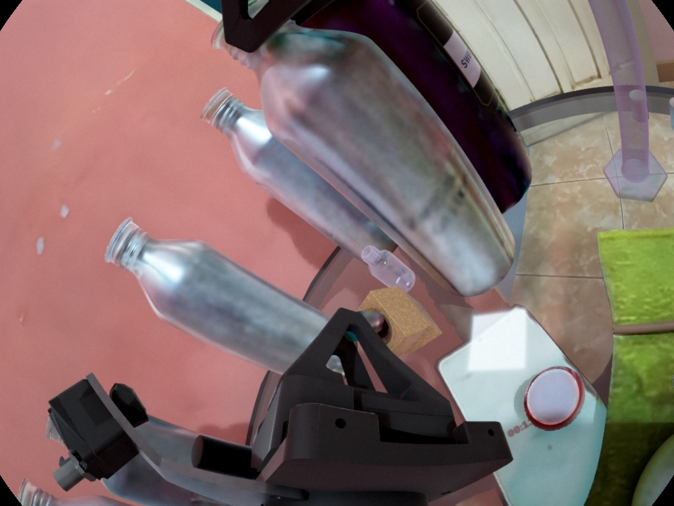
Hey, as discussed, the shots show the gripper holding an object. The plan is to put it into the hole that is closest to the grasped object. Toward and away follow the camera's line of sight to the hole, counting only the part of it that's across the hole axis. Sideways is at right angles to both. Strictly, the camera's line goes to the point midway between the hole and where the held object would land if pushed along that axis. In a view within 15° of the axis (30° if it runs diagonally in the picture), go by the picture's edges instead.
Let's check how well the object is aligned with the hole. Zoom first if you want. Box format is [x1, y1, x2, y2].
[330, 270, 430, 370]
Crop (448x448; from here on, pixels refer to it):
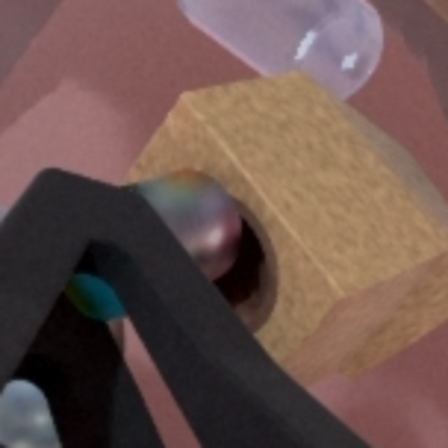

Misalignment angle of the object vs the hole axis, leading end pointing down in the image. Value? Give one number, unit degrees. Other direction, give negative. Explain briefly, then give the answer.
Leading end at (192, 225)
10 mm back along its center line: (150, 241)
If it were straight, that would be at (143, 240)
The difference has a component of 2.9 px down in the image
At about 7.27 px/mm, that's 2.9 / 7.27 = 0.4 mm
Its rear end leans asin(0.4 / 10) = 2° that way, so its leading end points up in the image
=> -2

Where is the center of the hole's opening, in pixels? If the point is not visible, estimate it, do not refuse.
(217, 266)

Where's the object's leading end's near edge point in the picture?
(237, 210)

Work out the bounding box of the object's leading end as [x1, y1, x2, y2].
[145, 168, 241, 282]

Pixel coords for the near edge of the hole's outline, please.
(264, 252)

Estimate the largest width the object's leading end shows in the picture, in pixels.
115

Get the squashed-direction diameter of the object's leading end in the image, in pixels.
93

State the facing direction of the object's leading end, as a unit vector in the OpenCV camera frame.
[0.67, -0.02, 0.74]

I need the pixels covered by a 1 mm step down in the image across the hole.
6.9

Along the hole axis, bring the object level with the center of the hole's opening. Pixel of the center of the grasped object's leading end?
(207, 221)

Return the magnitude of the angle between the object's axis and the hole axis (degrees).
8
